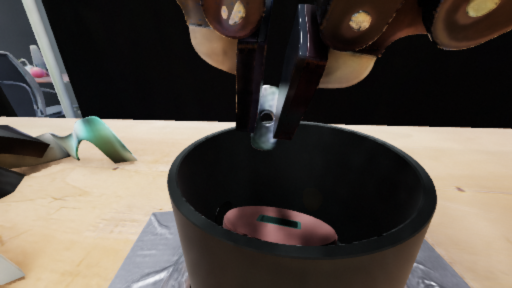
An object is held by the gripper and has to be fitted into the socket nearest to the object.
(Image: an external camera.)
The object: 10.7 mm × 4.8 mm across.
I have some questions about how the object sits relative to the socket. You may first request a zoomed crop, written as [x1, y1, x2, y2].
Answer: [200, 40, 400, 240]
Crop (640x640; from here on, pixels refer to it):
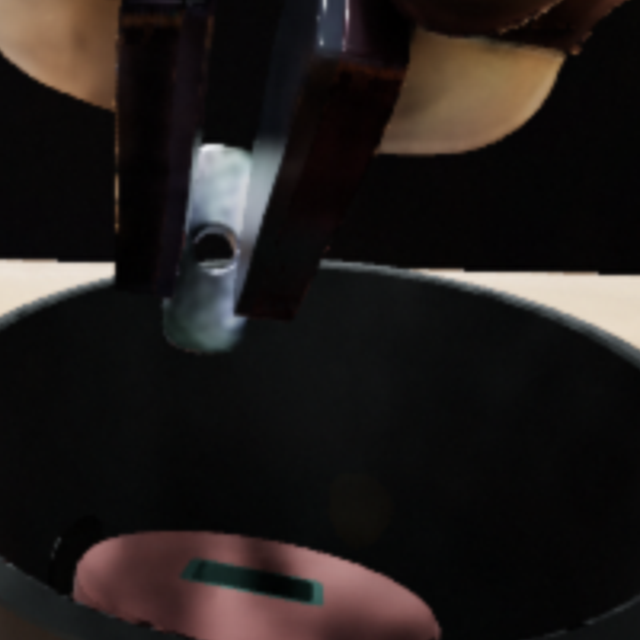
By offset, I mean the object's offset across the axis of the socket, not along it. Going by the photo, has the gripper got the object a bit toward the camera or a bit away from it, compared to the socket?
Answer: A bit away from the camera, 1.9 mm.
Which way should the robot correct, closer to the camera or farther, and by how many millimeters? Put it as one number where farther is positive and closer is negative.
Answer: -1.9 mm
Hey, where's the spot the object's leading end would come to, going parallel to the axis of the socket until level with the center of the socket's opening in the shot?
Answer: (172, 562)
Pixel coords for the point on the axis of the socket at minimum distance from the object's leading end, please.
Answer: (279, 362)
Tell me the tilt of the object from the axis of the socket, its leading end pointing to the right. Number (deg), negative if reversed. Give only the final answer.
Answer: -1
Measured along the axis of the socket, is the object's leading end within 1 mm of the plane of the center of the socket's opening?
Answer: no
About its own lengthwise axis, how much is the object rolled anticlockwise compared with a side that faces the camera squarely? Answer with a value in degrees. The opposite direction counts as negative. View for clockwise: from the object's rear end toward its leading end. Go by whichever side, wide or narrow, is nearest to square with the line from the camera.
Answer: 2
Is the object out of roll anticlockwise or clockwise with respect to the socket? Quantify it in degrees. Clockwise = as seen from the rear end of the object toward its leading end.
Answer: 12 deg anticlockwise
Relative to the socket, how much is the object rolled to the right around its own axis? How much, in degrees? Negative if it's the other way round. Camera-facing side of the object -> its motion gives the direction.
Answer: 12
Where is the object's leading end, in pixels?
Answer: (199, 352)
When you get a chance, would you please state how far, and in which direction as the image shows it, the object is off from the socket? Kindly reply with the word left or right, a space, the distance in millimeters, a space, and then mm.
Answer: left 9.9 mm
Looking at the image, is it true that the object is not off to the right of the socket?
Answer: Yes
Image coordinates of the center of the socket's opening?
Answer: (253, 580)
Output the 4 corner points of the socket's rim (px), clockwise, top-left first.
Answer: (201, 560), (312, 581), (312, 603), (189, 578)
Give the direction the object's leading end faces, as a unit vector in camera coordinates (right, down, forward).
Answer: [-0.14, 0.99, -0.06]
